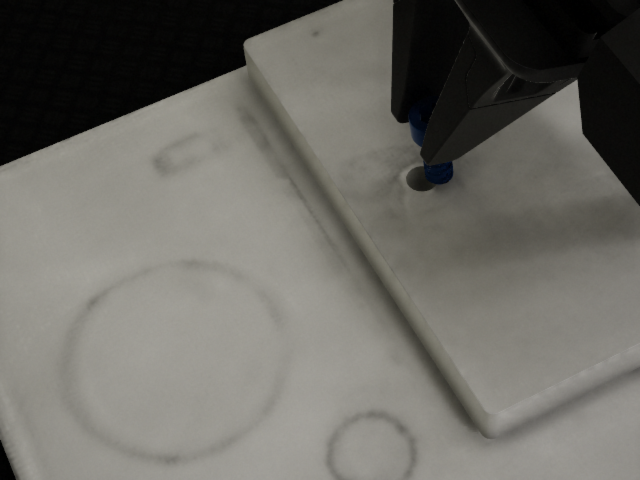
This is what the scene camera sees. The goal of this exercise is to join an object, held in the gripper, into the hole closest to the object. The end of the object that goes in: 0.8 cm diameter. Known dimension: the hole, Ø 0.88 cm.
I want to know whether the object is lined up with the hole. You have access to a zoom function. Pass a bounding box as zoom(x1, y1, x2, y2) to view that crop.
zoom(390, 110, 510, 230)
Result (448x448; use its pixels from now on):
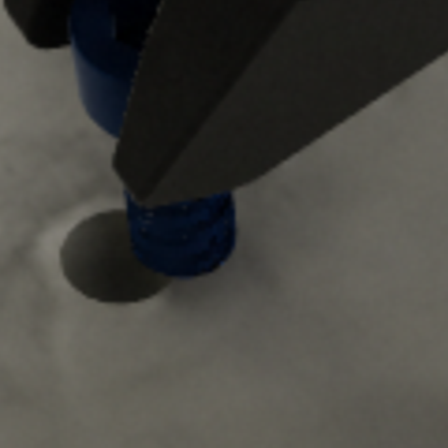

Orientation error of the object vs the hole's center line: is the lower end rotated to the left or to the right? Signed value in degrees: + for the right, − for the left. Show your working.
Lower end at (184, 238)
10 mm back along its center line: (174, 161)
If it were straight, that would be at (184, 153)
The difference has a component of 9.6 px to the left
At about 13.59 px/mm, that's 9.6 / 13.59 = 0.7 mm
Its back end leans asin(0.7 / 10) = 4° that way, so its lower end points to the right
=> 4

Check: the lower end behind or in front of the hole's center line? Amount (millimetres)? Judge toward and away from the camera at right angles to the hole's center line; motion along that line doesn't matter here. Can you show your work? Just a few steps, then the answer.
Lower end at (184, 238), hole at (119, 255)
Gap along the axis ≈ 1.4 mm
Pushed straight in, it lands at (184, 250)
Its miss has a component of 4.6 px away from the viewer
Scale that way ≈ 10.32 px/mm
Offset = 4.6 / 10.32 = 0.4 mm
=> Behind, 0.4 mm

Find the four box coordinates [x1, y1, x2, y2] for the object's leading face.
[130, 195, 237, 282]

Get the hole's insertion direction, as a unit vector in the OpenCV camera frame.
[0.07, 0.59, 0.81]

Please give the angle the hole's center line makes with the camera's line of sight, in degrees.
39 degrees

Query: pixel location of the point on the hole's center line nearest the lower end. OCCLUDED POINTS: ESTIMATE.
(119, 243)
